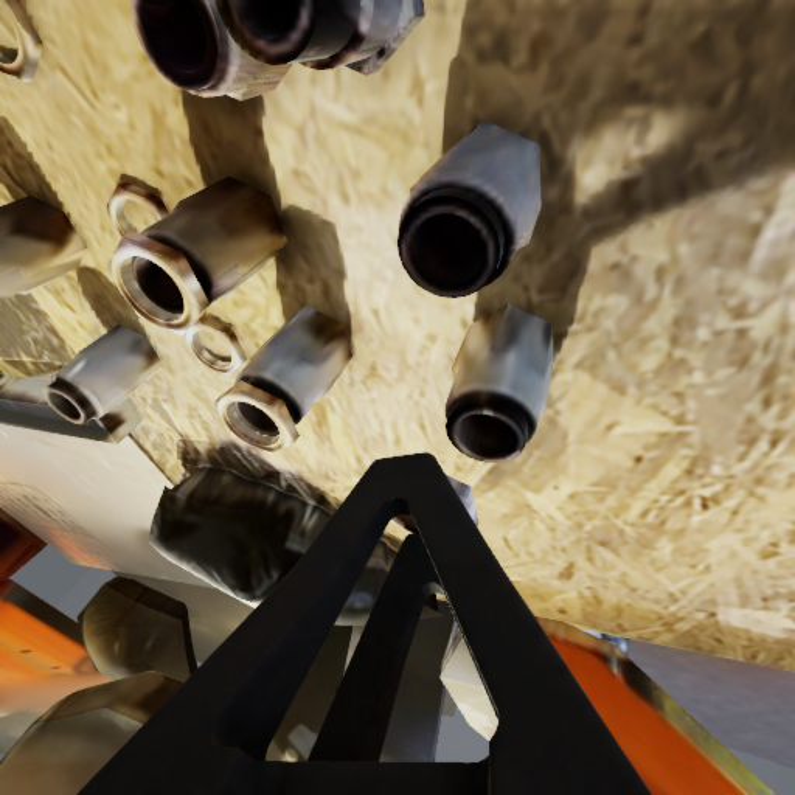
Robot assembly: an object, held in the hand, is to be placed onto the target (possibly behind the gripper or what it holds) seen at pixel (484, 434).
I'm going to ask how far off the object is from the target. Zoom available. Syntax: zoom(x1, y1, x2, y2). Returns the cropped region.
zoom(300, 380, 560, 640)
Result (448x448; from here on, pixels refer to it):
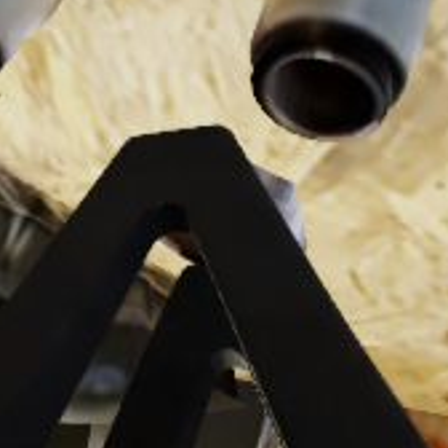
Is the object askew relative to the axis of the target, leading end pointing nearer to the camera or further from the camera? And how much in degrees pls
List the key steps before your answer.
If it were straight, the object would be seen about 55° from end-on
It's seen about 58° from end-on
Its back end leans 58 - 55 = 3° further from the camera, so its leading end points nearer to the camera
Final answer: 3° nearer
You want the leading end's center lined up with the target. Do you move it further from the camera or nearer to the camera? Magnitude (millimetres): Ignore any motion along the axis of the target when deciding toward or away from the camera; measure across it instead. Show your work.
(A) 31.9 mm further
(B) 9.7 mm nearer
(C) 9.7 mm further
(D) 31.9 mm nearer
Leading end at (217, 202), target at (317, 94)
Gap along the axis ≈ 18.2 mm
Pushed straight on, it lands at (249, 114)
Its miss has a component of 41.7 px further from the camera
Scale that way ≈ 4.32 px/mm
Offset = 41.7 / 4.32 = 9.7 mm
Final answer: B
